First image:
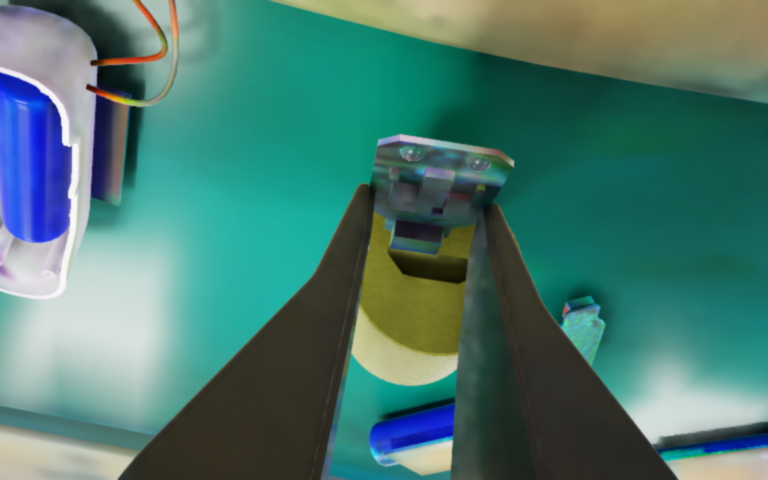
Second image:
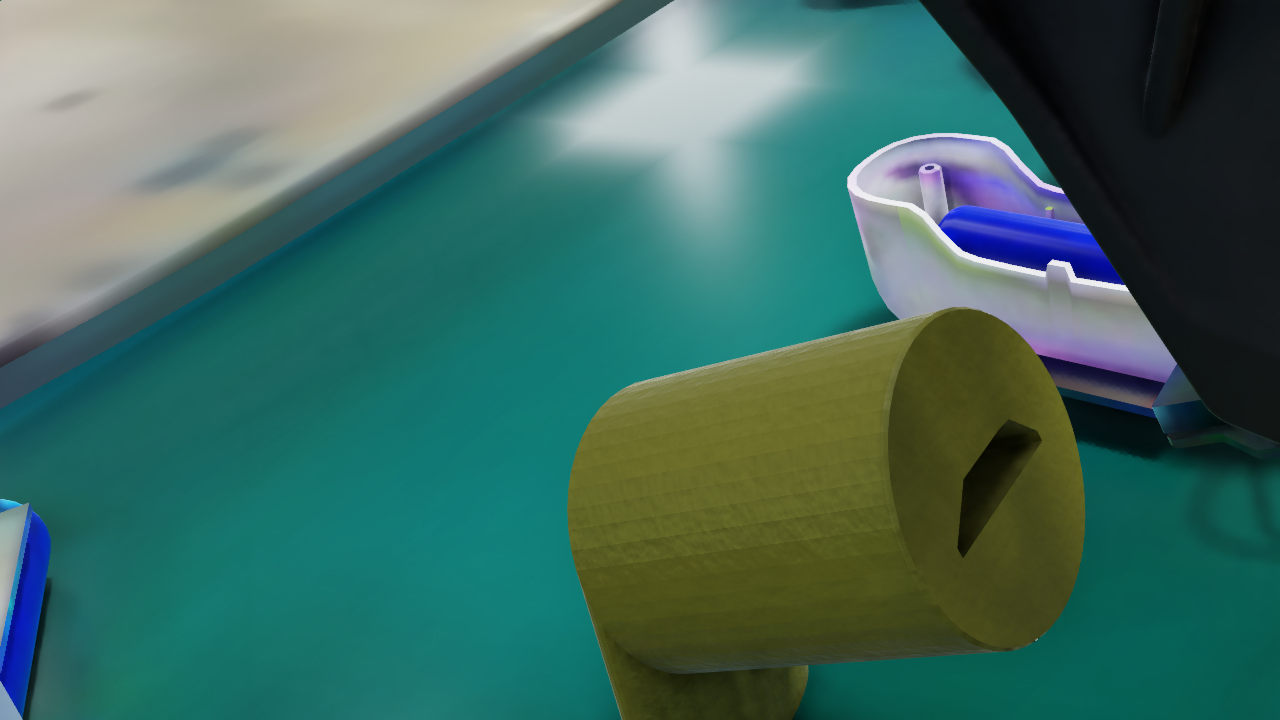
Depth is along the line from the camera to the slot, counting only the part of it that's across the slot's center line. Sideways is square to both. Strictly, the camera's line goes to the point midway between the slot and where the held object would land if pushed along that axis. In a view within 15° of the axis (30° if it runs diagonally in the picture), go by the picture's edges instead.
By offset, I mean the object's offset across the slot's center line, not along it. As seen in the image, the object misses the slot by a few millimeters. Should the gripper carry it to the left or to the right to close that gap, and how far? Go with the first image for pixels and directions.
To the right, 6.6 mm
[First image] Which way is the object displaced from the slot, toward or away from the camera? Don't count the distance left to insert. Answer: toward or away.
toward
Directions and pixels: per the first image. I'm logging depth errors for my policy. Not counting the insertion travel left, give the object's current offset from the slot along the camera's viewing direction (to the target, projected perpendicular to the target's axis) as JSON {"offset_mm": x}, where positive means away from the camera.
{"offset_mm": -3.6}
